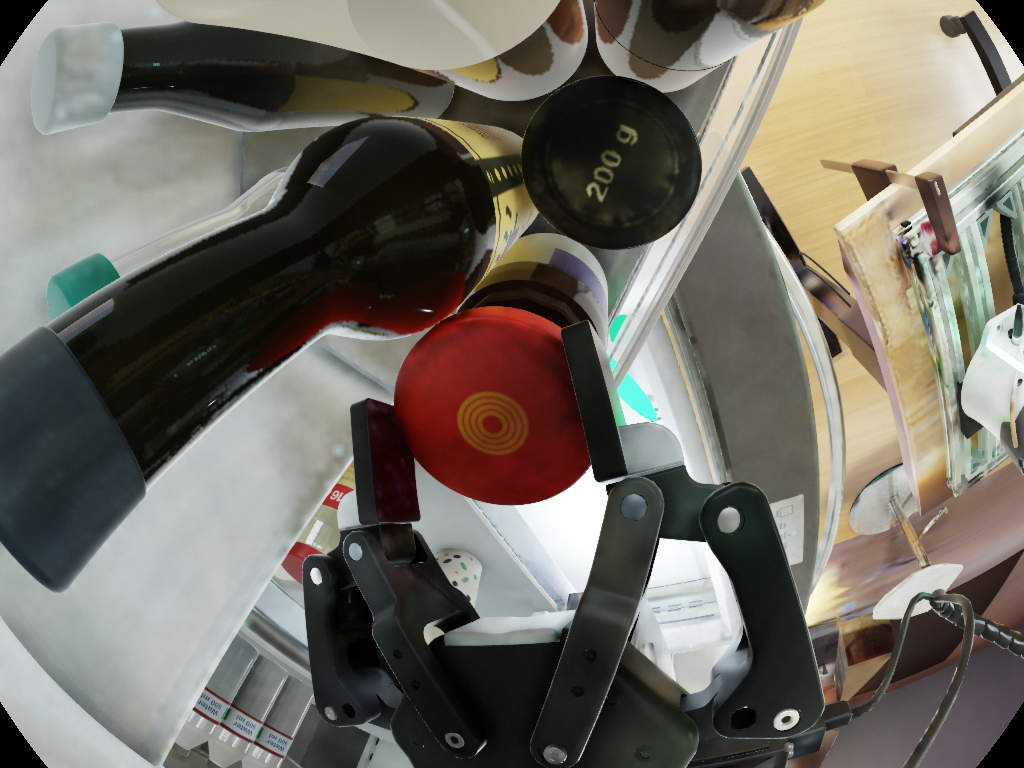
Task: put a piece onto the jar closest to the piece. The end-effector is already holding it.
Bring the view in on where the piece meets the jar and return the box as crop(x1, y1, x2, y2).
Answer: crop(390, 210, 740, 560)
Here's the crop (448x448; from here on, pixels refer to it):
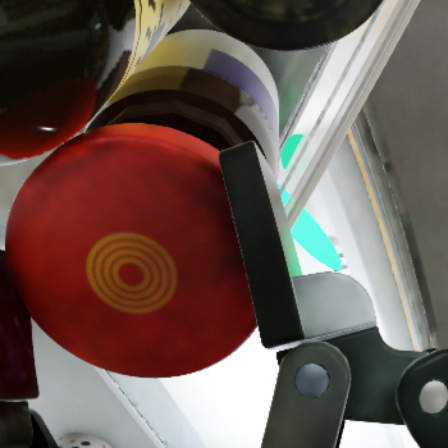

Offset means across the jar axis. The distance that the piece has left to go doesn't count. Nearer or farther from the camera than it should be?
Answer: nearer

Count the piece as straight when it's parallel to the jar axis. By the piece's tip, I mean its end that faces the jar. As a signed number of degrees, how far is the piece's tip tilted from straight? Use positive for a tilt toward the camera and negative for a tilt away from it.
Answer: -7°
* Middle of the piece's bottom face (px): (141, 251)
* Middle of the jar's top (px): (165, 196)
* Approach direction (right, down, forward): [0.22, -0.52, 0.83]
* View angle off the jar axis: 31 degrees
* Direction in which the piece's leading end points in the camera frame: [0.19, -0.42, 0.89]
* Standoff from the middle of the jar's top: 37 mm
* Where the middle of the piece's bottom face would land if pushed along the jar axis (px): (171, 181)
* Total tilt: 7 degrees
